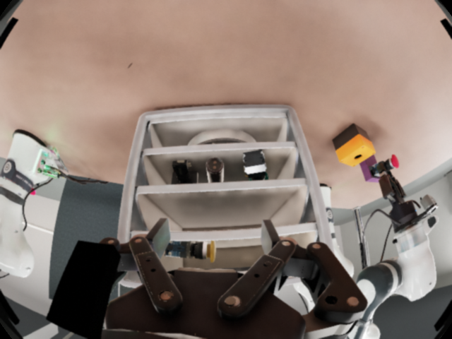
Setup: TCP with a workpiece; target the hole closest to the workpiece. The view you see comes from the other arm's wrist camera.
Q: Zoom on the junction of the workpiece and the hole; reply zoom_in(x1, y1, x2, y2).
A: zoom_in(340, 120, 440, 220)
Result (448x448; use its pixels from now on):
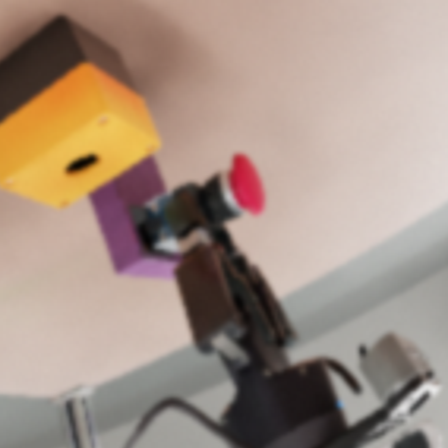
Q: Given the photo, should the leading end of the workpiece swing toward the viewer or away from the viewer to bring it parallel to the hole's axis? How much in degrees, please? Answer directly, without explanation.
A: Toward, 1.7°
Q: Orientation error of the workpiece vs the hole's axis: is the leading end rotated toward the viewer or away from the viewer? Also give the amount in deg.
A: Away, 1.7°
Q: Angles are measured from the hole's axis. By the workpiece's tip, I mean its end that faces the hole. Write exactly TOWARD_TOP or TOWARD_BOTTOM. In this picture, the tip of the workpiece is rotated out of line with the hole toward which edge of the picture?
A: TOWARD_TOP
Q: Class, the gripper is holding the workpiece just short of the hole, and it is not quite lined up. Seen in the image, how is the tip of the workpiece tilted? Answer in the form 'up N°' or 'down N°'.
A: up 5.6°
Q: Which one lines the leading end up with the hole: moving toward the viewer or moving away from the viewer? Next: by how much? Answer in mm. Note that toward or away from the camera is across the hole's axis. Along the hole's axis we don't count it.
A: Hard to tell from this view: probably between 13.0 mm toward and 9.0 mm away. I'd look again from closer, or from another side.
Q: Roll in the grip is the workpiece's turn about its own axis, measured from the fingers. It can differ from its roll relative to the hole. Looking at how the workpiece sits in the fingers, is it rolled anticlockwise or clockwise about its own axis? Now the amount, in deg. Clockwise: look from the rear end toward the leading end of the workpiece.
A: Anticlockwise, 2.1°
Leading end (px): x=156, y=230
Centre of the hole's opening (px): x=151, y=230
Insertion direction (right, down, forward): [-0.28, 0.46, 0.84]
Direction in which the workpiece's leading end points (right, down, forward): [-0.28, 0.37, 0.89]
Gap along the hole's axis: 1.7 mm
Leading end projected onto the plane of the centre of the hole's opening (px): x=154, y=231
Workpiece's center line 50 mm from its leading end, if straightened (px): x=214, y=192
